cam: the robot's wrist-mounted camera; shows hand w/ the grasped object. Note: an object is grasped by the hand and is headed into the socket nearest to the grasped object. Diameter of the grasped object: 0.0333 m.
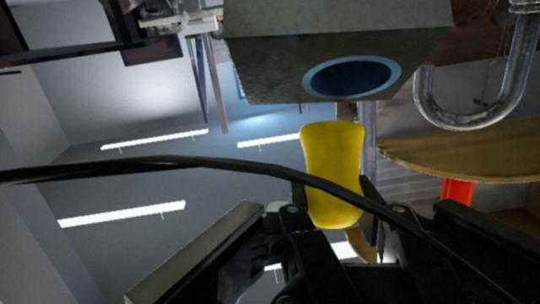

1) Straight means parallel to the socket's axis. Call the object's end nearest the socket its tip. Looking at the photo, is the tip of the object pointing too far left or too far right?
It's pointing too far right.
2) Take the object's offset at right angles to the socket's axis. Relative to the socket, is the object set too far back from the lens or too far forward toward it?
Too far back from the lens, 29.1 mm.
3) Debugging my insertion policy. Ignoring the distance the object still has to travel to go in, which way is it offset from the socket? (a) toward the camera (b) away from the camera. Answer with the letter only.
b
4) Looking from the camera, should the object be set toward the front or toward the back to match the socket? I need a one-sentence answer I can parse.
It should be set toward the front.
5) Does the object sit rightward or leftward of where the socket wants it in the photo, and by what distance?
Leftward, 10.0 mm
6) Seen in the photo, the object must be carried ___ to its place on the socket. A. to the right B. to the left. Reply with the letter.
A
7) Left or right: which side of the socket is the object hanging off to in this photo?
left
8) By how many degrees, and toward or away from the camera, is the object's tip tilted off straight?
5 degrees, toward the camera.
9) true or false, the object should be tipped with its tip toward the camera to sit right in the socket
false
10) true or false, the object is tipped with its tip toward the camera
true
